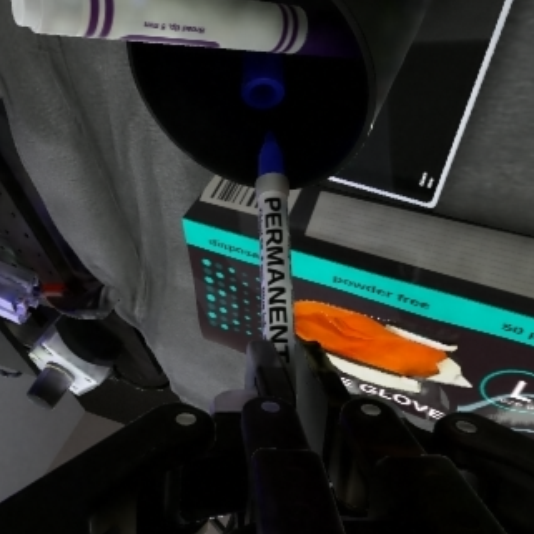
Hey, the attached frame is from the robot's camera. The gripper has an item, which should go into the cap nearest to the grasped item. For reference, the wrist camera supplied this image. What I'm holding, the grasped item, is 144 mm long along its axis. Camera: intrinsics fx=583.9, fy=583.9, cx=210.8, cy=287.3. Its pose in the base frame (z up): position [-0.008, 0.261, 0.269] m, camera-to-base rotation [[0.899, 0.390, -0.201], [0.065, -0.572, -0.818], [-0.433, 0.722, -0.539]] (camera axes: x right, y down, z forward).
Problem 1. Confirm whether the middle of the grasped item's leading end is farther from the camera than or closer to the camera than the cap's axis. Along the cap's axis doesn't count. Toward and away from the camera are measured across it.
farther
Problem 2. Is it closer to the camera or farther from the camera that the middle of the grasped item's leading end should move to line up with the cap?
closer
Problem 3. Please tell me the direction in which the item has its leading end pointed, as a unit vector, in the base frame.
[-0.43, 0.14, -0.89]
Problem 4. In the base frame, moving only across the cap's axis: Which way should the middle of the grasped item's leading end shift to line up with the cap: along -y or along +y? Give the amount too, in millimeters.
+y, 2.4 mm
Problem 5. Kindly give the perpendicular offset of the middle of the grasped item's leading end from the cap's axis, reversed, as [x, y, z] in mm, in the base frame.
[-2.2, 2.4, 1.4]
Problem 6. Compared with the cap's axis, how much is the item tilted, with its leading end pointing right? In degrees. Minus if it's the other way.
-1
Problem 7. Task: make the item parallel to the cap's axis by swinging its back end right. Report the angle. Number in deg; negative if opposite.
-1
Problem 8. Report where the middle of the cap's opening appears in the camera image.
x=262, y=94
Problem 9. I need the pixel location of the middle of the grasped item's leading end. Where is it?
x=269, y=132
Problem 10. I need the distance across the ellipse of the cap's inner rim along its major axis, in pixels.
26 px
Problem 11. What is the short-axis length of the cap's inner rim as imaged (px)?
19 px
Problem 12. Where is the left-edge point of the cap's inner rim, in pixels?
x=250, y=95
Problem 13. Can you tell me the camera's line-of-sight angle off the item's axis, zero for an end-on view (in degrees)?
48 degrees
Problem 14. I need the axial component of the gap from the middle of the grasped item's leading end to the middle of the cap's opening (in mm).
15.7 mm
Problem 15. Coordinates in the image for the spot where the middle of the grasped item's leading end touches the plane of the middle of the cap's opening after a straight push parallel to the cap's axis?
x=268, y=99
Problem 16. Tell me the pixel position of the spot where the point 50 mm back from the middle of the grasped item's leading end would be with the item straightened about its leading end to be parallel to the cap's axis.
x=272, y=250
